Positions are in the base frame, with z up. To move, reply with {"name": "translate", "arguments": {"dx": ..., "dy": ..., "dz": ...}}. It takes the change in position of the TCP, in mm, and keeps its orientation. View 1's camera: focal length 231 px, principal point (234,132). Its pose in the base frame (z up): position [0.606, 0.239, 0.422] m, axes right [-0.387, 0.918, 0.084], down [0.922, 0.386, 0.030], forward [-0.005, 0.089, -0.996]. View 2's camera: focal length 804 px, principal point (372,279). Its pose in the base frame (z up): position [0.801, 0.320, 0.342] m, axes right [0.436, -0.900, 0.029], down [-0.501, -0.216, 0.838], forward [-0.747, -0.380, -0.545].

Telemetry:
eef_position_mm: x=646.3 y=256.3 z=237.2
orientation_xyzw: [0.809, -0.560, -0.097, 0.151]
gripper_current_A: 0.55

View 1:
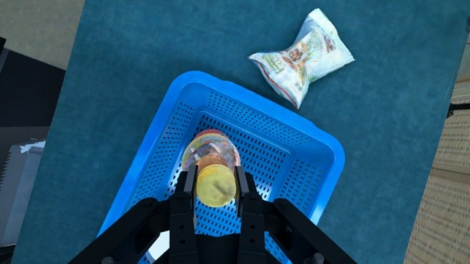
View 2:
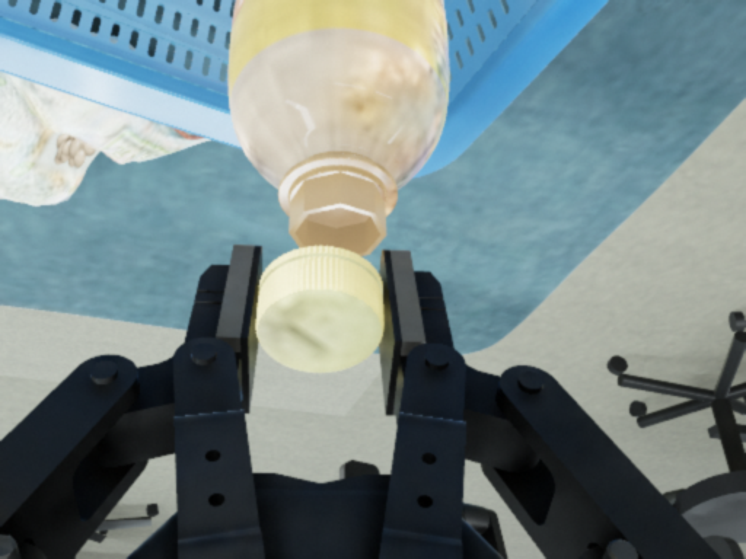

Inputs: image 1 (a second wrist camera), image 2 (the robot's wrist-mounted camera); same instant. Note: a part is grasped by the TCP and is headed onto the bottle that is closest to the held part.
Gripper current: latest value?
0.55 A
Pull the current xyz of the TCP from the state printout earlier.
x=646.3 y=256.3 z=237.2
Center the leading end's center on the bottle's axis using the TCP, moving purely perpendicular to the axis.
{"name": "translate", "arguments": {"dx": 0.0, "dy": -4.5, "dz": 0.0}}
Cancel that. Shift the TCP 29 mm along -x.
{"name": "translate", "arguments": {"dx": -29.0, "dy": 0.0, "dz": 0.0}}
